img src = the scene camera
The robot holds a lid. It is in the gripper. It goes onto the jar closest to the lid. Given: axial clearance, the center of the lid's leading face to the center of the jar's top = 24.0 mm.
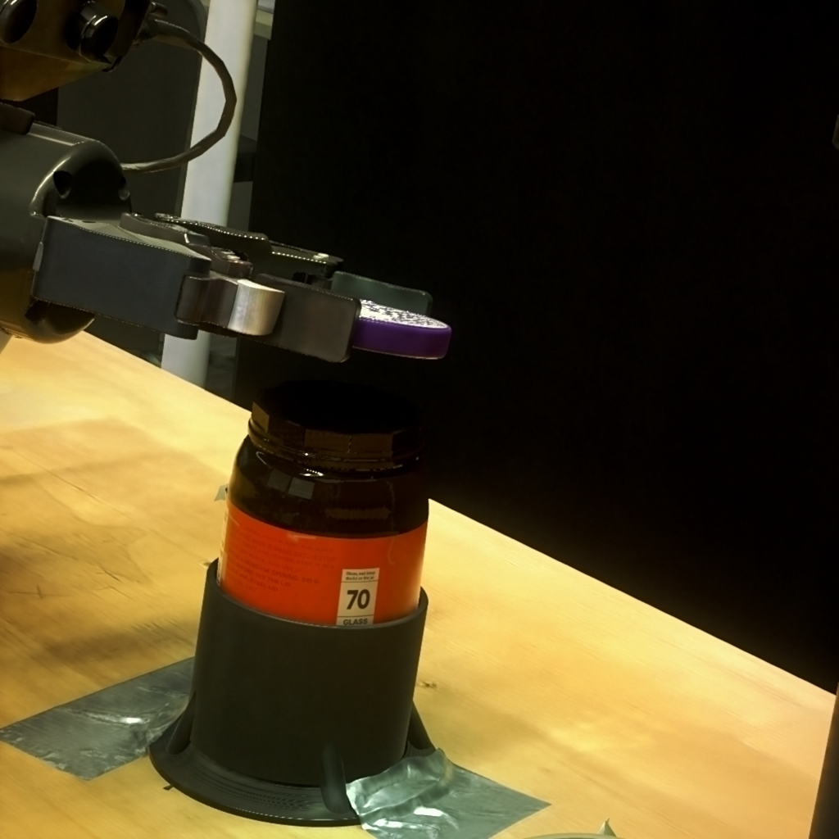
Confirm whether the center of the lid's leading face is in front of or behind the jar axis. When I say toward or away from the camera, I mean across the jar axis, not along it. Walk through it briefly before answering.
Leading end at [352, 335], jar at [339, 406]
Gap along the axis ≈ 24.0 mm
Pushed straight on, it lands at [344, 402]
Its miss has a component of 5.0 px away from the viewer
Scale that way ≈ 0.88 px/mm
Offset = 5.0 / 0.88 = 5.7 mm
=> behind
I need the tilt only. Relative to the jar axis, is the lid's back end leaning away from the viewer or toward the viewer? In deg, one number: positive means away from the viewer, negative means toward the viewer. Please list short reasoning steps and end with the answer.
If it were straight, the lid would be seen about 74° from end-on
It's seen about 84° from end-on
Its back end leans 84 - 74 = 10° away from the viewer, so its leading end points toward the viewer
=> +10
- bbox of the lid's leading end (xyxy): [258, 313, 445, 359]
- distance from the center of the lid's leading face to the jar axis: 5.9 mm
